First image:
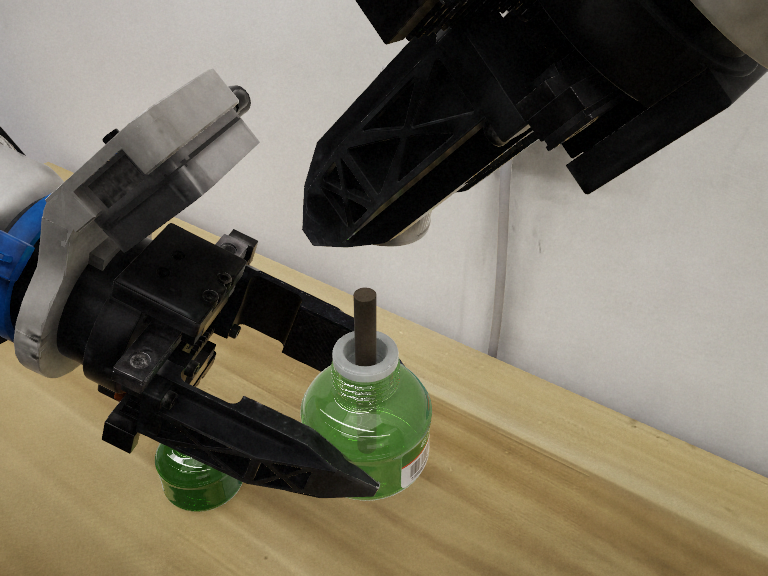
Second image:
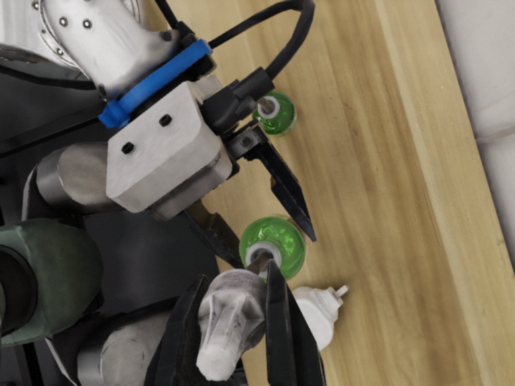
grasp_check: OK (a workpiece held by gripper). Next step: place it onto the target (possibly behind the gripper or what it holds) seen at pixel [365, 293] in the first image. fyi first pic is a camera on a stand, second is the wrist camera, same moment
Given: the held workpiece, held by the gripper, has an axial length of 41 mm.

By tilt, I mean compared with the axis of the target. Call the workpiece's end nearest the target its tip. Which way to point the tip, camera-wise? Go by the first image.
Toward the camera.

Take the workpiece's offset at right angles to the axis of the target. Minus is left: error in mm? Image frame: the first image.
4.0 mm

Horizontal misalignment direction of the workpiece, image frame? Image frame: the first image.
right

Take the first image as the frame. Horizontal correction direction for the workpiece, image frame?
left

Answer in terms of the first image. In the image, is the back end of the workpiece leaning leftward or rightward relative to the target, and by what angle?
Rightward, 9°

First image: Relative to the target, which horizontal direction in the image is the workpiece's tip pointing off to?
Left

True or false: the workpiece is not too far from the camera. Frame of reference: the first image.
True

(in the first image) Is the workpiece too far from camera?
No

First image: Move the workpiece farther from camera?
Yes
